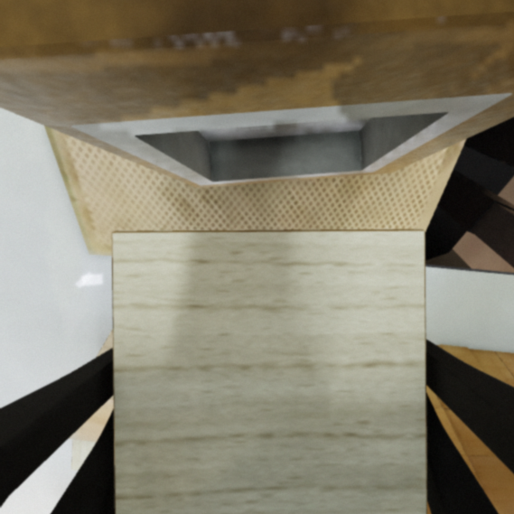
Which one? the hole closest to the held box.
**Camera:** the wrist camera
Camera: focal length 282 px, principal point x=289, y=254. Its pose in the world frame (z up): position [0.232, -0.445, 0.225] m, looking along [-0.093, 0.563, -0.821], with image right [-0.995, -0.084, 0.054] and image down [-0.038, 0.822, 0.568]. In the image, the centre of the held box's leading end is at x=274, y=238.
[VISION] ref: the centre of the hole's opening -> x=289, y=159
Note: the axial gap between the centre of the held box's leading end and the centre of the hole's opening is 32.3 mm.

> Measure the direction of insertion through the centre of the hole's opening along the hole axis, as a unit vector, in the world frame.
[0.13, -0.87, -0.47]

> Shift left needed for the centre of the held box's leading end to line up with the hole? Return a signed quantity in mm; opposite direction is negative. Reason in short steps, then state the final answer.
Leading end at x=274, y=238, hole at x=289, y=159
Gap along the axis ≈ 32.3 mm
Pushed straight in, it lands at x=267, y=157
Its miss has a component of 21.5 px left
Scale that way ≈ 2.43 px/mm
Offset = 21.5 / 2.43 = 8.8 mm
Answer: -8.8

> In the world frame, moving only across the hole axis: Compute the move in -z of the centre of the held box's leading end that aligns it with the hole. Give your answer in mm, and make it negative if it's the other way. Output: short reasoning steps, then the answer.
Move right ≈ 8.9 mm, along [-0.99, -0.14, 0.00]
Move away from the camera ≈ 5.8 mm, along [-0.07, 0.47, -0.88]
z: 8.9 × 0.0 + 5.8 × -0.88 = -5.1 mm
Answer: 5.1

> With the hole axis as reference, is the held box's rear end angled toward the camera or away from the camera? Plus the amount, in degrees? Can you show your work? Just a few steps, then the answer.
Leading end at x=274, y=238
50 mm back along its center line: x=275, y=358
If it were straight, that would be at x=283, y=353
The difference has a component of 6.0 px toward the camera
At about 1.11 px/mm, that's 6.0 / 1.11 = 5.4 mm
Its rear end leans asin(5.4 / 50) = 6° that way, so its leading end points away from the camera
Answer: toward, 6°

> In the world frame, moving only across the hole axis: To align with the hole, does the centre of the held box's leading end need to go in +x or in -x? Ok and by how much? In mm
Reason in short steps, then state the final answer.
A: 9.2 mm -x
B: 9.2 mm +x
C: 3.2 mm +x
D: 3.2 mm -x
Move right ≈ 8.9 mm, along [-0.99, -0.14, 0.00]
Move away from the camera ≈ 5.8 mm, along [-0.07, 0.47, -0.88]
x: 8.9 × -0.99 + 5.8 × -0.07 = -9.2 mm
Answer: A

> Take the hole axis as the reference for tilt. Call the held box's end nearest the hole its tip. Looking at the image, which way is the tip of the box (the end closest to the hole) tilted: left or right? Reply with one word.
right

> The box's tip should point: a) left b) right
a

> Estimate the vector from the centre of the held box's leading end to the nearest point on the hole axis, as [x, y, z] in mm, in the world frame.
[-9.2, 1.4, -5.1]

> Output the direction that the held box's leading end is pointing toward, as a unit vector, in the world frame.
[0.05, -0.82, -0.57]

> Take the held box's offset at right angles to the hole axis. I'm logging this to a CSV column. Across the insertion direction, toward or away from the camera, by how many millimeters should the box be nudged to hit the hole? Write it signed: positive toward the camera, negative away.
-5.8

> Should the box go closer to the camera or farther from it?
Farther
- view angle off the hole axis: 78°
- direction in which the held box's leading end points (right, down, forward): [-0.01, -1.00, 0.00]
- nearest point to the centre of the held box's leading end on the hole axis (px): x=294, y=235
